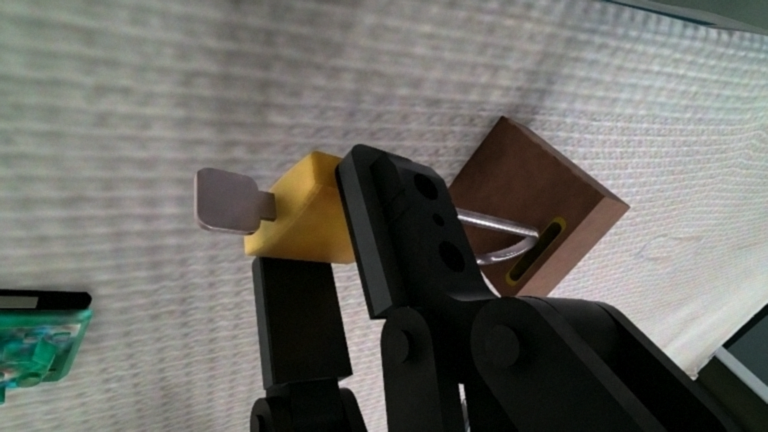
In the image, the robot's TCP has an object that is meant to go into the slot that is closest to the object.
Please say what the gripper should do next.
Turn the object 23° counterclockwise, as seen from its tail end. Then guide it straight in.
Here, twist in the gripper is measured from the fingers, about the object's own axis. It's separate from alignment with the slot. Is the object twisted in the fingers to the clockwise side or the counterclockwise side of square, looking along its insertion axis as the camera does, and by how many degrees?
the clockwise side, 5 degrees
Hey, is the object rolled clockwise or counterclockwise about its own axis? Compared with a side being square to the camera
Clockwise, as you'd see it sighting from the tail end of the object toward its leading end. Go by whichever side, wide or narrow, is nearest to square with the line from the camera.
counterclockwise
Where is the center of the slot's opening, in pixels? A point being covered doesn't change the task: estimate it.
[534, 252]
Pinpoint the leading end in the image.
[521, 249]
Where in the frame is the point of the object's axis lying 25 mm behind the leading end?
[482, 243]
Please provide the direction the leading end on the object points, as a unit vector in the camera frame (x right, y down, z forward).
[0.76, 0.15, 0.63]
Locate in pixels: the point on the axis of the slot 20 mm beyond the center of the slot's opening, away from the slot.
[504, 246]
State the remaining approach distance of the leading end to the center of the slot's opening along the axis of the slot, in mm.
9 mm
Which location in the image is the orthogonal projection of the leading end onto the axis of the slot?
[521, 250]
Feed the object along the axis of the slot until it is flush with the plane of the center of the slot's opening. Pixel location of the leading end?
[534, 252]
